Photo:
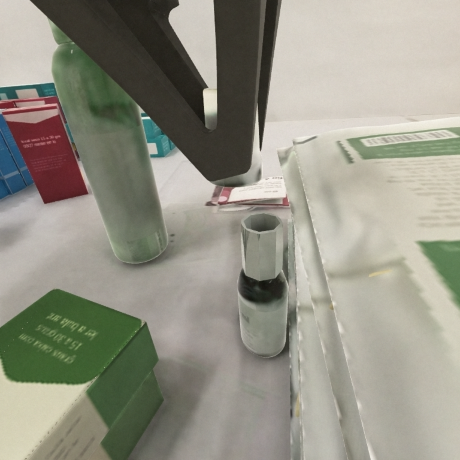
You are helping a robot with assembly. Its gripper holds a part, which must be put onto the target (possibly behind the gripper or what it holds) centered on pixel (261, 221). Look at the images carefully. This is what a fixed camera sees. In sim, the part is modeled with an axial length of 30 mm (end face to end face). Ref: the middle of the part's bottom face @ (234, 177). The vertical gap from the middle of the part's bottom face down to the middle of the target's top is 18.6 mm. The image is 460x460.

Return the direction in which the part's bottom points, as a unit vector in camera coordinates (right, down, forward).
[0.06, 0.87, 0.49]
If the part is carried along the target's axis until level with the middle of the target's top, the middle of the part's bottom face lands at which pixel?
(237, 221)
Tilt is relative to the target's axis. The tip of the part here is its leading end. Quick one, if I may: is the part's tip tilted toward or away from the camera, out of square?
Toward
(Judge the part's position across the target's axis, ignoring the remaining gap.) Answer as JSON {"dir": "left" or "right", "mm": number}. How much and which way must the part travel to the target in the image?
{"dir": "right", "mm": 9.6}
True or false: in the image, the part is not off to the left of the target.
False
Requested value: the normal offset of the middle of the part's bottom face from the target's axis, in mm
9.6 mm
